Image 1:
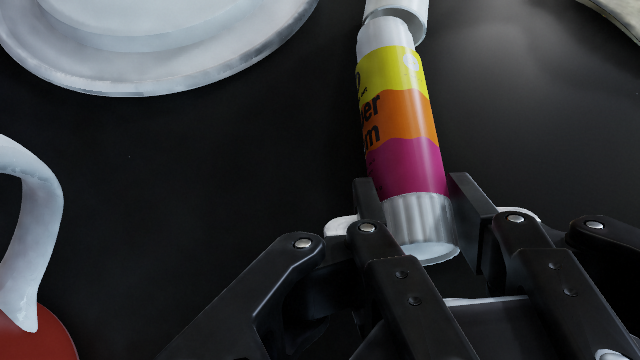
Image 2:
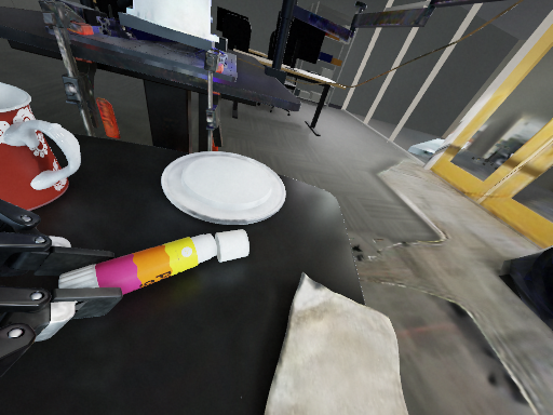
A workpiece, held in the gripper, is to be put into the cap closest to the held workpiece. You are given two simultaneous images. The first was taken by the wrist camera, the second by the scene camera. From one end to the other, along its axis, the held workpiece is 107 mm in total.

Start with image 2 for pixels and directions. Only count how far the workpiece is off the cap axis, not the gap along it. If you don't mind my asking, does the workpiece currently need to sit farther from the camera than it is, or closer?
closer

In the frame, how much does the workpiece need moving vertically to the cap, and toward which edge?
4.2 mm, toward the bottom edge

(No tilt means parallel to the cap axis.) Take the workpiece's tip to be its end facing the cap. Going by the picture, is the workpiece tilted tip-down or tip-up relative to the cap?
tip-up

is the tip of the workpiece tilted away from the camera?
yes
